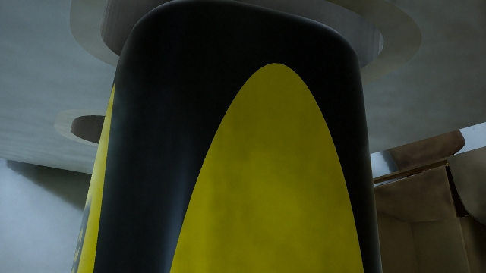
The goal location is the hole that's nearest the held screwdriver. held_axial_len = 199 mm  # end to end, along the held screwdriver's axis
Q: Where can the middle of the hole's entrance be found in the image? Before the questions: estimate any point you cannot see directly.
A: (234, 46)

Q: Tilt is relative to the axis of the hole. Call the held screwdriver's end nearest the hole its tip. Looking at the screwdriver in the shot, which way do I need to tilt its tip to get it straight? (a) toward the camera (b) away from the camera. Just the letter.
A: a

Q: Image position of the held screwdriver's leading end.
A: (235, 40)

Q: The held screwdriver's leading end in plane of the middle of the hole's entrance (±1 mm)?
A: Yes

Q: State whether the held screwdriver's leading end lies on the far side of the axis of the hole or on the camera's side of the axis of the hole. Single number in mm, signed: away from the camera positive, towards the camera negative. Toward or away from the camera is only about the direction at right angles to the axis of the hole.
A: -2.0

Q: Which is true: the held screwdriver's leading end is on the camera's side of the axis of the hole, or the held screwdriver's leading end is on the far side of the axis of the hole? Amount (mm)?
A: Camera's side, 2.0 mm

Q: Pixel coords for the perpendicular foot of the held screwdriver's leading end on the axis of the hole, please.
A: (234, 48)

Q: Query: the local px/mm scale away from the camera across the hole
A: 3.9

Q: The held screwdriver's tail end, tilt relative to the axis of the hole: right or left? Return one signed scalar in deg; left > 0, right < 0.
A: -4

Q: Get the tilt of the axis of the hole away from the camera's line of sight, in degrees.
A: 66°

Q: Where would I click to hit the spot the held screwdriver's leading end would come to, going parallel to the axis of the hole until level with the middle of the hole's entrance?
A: (235, 38)
